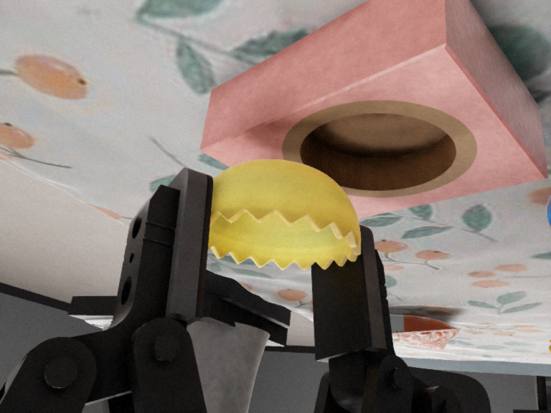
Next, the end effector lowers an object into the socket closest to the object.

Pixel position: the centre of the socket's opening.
(375, 157)

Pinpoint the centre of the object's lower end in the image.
(279, 177)

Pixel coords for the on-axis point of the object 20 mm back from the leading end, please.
(273, 244)

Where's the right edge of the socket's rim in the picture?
(453, 162)

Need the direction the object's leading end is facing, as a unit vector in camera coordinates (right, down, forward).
[0.10, -0.93, 0.35]

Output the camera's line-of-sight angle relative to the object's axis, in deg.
66.0°

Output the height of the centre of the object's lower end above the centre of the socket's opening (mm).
12.7 mm

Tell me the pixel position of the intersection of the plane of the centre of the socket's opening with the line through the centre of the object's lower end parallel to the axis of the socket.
(284, 139)

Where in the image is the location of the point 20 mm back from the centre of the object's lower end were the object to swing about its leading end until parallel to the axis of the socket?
(272, 243)

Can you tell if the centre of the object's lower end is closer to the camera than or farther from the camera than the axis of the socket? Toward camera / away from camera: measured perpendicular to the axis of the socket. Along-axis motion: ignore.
Closer

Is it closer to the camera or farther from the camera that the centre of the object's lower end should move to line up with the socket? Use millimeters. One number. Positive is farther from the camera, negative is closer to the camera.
7.1

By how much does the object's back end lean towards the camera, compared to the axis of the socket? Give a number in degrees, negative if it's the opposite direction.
-3.0

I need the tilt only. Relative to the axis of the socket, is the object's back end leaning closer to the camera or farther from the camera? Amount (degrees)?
Farther, 3.0°

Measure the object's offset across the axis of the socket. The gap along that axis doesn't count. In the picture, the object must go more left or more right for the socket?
More right
